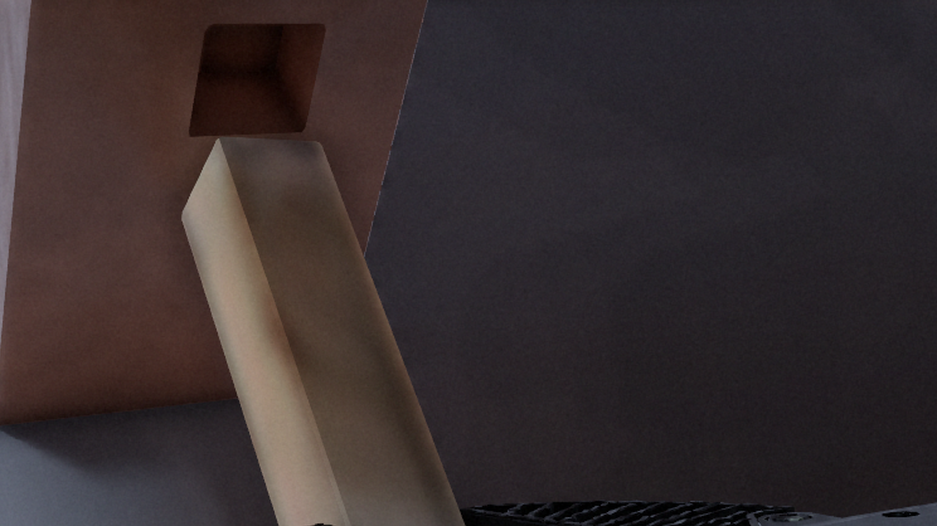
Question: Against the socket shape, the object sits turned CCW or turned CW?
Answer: CW
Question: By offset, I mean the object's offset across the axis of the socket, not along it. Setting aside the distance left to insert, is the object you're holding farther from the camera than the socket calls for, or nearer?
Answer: Farther
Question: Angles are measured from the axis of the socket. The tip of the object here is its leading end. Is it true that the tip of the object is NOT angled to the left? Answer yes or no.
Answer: yes
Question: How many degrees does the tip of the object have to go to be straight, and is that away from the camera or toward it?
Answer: 10°, away from the camera
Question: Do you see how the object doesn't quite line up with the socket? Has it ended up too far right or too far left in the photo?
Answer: It's ended up too far left.
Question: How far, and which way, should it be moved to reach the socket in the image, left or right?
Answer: 7 mm right
